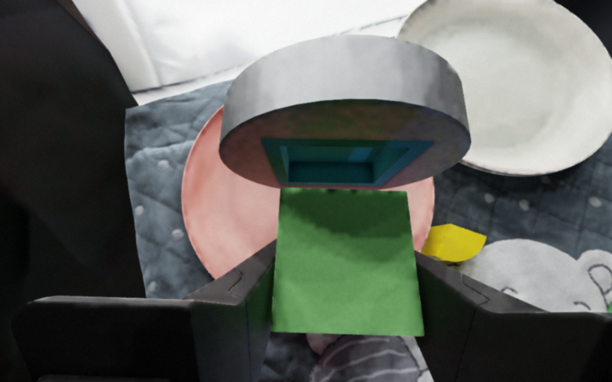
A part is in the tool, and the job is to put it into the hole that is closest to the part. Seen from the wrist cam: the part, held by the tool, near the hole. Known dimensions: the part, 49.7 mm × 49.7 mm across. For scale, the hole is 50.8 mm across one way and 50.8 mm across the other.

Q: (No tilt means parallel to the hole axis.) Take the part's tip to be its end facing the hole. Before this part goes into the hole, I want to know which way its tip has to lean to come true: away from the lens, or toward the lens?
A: Toward the lens

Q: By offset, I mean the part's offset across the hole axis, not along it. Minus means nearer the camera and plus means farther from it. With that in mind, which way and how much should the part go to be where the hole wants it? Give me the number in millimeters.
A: -4.2 mm

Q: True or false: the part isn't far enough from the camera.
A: False

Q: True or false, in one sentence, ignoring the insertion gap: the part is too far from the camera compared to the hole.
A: True, it is too far from the camera.
